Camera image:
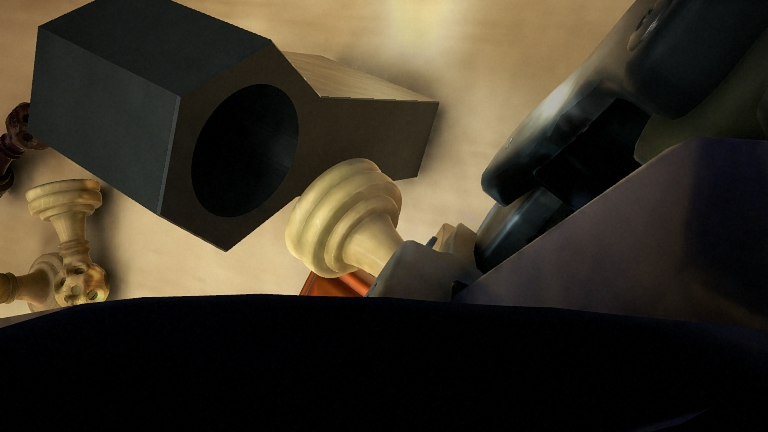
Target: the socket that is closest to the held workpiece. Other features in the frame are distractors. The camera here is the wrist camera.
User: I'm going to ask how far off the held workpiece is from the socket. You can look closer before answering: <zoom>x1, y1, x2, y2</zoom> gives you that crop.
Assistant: <zoom>70, 0, 470, 400</zoom>
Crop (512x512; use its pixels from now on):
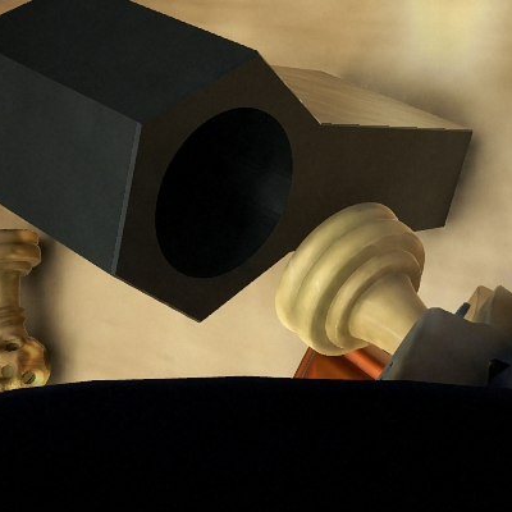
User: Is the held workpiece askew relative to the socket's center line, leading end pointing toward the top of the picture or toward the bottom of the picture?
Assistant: up
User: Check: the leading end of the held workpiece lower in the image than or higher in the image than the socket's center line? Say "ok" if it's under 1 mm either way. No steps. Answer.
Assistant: lower
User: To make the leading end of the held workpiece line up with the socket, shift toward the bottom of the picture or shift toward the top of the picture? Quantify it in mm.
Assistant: 2 mm up
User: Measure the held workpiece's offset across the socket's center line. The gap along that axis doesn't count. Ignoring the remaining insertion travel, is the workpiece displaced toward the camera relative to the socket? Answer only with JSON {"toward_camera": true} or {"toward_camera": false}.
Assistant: {"toward_camera": false}
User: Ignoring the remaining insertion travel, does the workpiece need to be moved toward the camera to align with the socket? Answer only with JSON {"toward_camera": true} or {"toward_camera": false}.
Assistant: {"toward_camera": true}
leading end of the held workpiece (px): [337, 267]
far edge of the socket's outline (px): [278, 221]
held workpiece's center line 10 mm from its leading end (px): [372, 298]
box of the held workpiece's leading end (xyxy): [273, 200, 396, 330]
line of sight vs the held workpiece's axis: 57 degrees
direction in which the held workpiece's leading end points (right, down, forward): [-0.66, -0.57, 0.49]
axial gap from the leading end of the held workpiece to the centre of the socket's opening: 15 mm
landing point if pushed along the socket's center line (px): [280, 237]
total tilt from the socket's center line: 12 degrees
